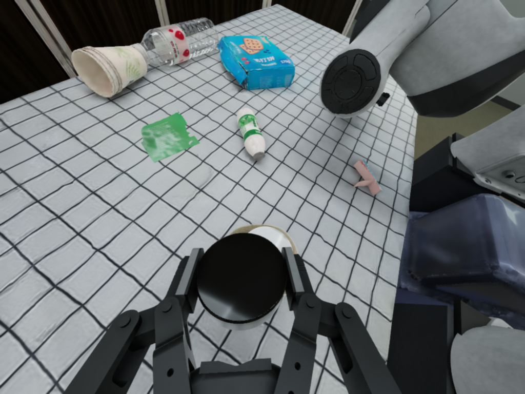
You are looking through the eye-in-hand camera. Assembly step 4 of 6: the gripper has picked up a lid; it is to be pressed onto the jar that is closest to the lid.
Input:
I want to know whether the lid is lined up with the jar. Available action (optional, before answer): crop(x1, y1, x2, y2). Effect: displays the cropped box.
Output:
crop(150, 144, 400, 394)
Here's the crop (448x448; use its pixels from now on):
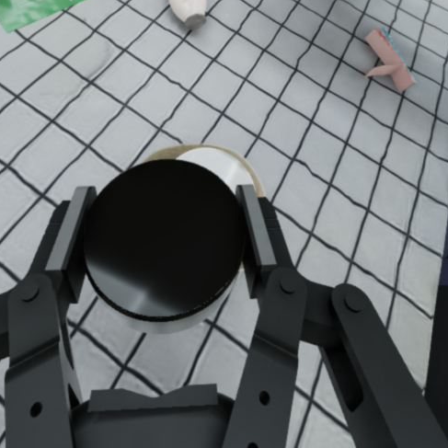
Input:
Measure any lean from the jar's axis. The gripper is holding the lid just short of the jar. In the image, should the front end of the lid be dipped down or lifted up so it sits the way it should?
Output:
up
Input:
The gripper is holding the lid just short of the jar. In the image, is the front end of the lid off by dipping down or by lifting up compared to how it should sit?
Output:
down
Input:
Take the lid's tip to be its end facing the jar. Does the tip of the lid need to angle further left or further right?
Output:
Further left
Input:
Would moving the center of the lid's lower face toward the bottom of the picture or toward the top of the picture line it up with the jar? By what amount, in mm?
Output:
25 mm up
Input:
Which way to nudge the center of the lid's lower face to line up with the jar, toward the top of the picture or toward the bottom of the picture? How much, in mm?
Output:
25 mm up
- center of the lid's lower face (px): (166, 243)
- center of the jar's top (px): (209, 194)
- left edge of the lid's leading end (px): (90, 246)
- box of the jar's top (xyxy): [159, 147, 256, 248]
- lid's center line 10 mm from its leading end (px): (165, 232)
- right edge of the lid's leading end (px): (239, 240)
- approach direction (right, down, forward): [-0.17, 0.48, 0.86]
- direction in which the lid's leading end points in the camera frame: [-0.05, 0.74, 0.67]
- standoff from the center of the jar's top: 20 mm
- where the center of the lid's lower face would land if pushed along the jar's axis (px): (163, 246)
